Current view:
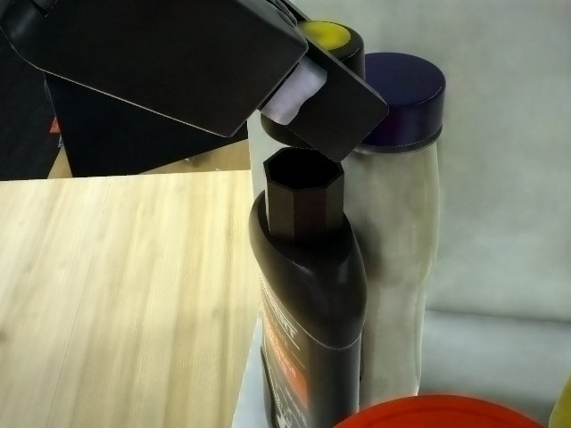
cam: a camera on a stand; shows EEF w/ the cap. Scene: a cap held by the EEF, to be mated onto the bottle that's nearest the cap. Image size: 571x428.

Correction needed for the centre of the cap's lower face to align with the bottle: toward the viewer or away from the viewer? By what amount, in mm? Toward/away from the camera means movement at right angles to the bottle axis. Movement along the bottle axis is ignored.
1.3 mm toward
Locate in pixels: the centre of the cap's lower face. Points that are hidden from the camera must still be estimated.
[313, 120]
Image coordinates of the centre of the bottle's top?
[303, 167]
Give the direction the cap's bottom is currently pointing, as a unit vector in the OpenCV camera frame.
[0.02, 0.77, 0.63]
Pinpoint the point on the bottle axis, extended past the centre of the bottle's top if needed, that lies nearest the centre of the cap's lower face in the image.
[302, 122]
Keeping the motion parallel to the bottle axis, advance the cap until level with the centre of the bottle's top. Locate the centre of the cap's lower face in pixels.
[313, 164]
